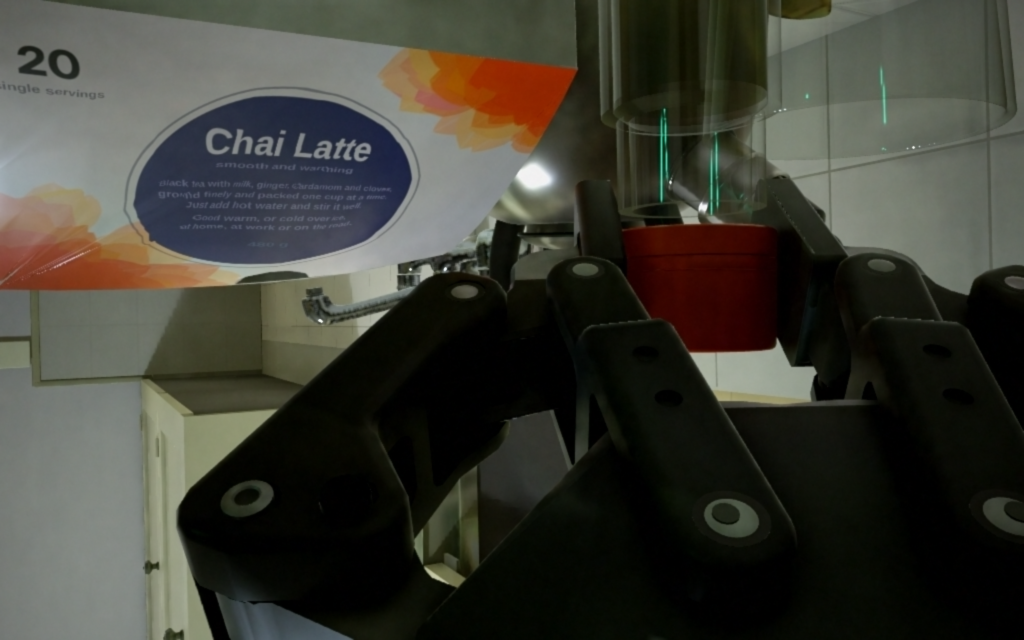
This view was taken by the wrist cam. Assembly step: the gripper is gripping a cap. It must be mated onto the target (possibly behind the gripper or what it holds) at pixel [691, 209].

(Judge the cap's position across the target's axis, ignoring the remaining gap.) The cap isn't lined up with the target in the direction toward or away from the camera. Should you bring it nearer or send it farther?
Nearer
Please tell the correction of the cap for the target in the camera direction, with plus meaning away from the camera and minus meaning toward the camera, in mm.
-10.7 mm
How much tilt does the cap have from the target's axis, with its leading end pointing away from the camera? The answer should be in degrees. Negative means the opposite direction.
0
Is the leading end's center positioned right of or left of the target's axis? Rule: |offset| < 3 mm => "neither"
neither
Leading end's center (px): (690, 232)
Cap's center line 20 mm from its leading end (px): (691, 336)
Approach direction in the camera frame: [-0.02, -1.00, -0.01]
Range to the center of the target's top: 15.1 cm
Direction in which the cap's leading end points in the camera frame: [-0.01, -1.00, -0.01]
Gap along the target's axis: 3.1 mm
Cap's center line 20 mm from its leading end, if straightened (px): (692, 336)
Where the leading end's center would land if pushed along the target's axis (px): (690, 216)
